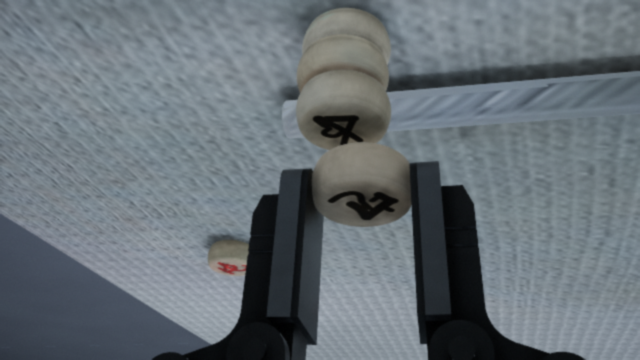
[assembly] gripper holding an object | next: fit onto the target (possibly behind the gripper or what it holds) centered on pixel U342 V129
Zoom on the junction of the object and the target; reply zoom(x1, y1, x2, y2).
zoom(240, 60, 450, 270)
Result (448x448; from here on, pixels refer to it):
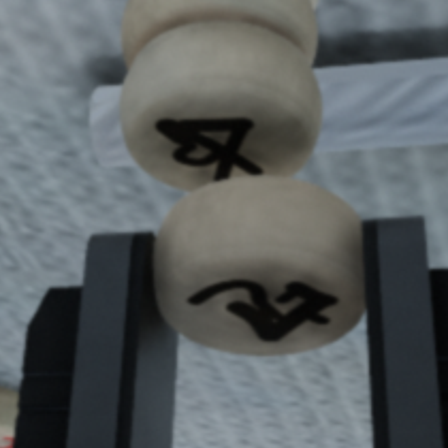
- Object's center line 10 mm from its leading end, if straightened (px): x=260, y=304
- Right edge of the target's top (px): x=314, y=152
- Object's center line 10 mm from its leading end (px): x=261, y=303
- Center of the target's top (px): x=218, y=148
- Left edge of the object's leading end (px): x=160, y=225
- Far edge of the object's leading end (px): x=258, y=281
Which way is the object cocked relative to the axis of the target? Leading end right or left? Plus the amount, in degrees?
0°
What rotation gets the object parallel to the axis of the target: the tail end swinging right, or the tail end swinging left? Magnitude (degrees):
0°
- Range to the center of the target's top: 15.8 cm
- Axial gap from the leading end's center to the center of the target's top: 13 mm
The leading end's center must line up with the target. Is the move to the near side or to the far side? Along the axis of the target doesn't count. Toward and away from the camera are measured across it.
Far side
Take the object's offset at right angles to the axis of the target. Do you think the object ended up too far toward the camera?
Yes
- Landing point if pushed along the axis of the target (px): x=265, y=141
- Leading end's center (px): x=262, y=228
